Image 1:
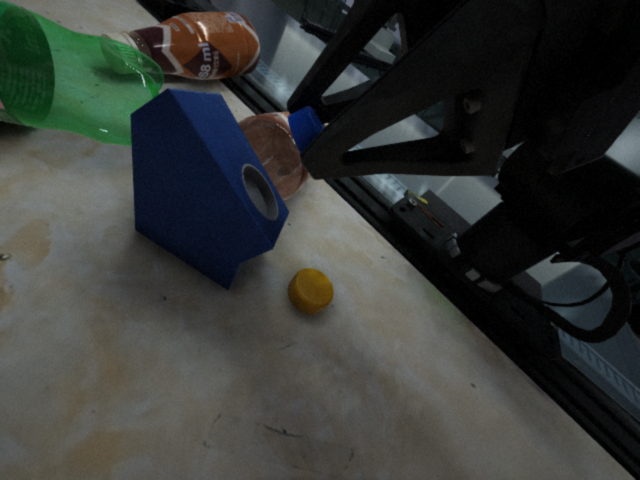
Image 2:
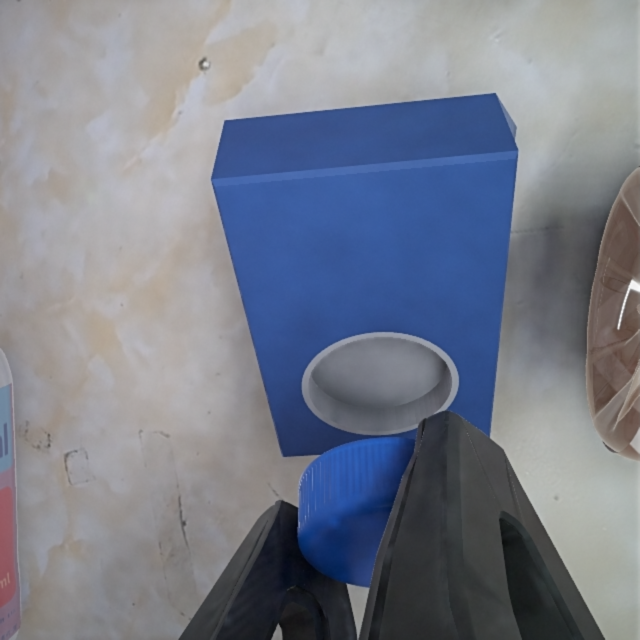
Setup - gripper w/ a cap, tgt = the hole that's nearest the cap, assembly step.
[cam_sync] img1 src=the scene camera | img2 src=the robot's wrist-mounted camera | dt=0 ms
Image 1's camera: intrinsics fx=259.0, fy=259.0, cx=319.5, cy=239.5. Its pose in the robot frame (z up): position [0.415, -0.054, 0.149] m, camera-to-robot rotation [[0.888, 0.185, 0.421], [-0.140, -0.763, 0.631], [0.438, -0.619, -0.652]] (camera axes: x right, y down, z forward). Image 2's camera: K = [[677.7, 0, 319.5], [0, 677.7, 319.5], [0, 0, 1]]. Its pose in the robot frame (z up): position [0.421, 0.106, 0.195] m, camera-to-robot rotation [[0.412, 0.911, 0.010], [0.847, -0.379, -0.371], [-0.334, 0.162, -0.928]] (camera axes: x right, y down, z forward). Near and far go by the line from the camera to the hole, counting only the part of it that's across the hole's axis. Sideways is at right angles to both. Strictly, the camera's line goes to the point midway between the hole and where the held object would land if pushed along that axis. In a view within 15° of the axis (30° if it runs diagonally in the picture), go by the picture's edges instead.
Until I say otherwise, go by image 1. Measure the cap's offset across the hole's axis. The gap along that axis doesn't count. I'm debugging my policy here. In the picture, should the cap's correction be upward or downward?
Downward
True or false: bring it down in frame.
True
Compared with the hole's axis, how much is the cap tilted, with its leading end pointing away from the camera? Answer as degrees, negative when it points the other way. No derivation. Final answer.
1
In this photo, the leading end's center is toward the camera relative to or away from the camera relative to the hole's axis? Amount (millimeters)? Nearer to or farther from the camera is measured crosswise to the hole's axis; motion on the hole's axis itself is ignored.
toward, 1.0 mm
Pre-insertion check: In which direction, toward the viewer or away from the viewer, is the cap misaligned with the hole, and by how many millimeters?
Toward the viewer, 1.0 mm
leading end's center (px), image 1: [303, 145]
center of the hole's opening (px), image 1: [261, 192]
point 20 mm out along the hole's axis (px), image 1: [293, 176]
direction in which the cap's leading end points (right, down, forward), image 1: [-0.90, 0.35, 0.27]
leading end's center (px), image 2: [387, 489]
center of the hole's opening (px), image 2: [379, 387]
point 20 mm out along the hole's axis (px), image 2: [385, 467]
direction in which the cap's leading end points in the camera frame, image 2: [0.03, -0.70, 0.71]
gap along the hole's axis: 31.8 mm
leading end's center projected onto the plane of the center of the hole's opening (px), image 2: [377, 351]
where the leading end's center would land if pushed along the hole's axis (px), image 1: [250, 173]
